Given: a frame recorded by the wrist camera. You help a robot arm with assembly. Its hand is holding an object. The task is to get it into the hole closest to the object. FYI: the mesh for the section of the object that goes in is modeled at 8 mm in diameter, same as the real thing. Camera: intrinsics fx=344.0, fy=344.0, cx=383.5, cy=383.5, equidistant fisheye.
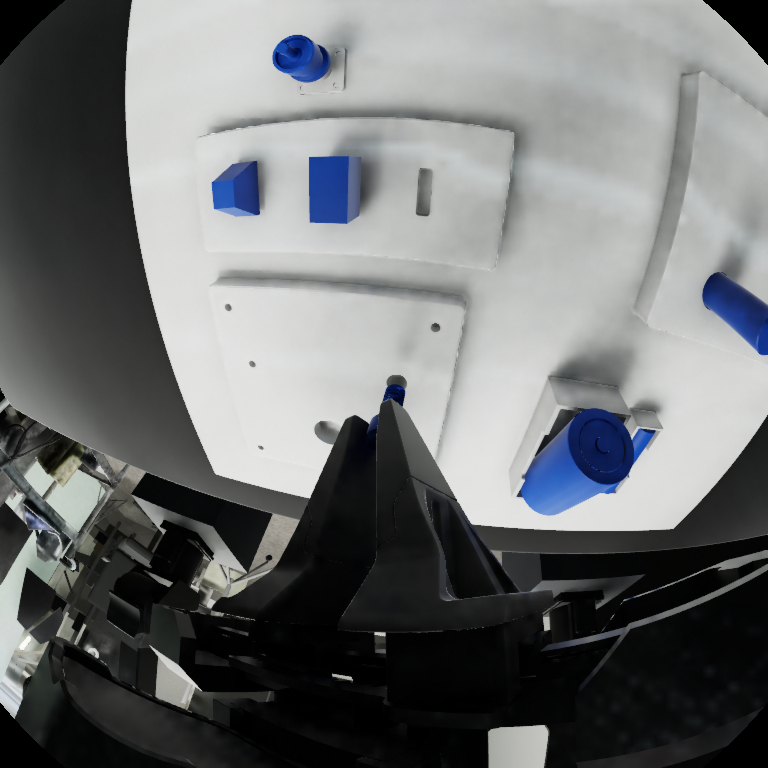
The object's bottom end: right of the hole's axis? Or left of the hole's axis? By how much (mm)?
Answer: Right, 0.3 mm
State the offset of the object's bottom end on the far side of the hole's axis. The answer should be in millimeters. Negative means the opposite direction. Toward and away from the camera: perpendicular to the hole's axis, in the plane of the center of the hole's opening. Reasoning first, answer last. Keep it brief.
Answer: Leading end at [395, 391], hole at [396, 383]
Gap along the axis ≈ 10.4 mm
Pushed straight in, it lands at [399, 376]
Its miss has a component of 7.0 px towards the camera
Scale that way ≈ 1.87 px/mm
Offset = 7.0 / 1.87 = 3.7 mm
Final answer: -3.7
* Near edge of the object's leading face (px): [397, 383]
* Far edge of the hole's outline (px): [394, 391]
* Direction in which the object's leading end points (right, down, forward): [0.17, -0.59, 0.79]
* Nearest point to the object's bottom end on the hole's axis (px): [393, 398]
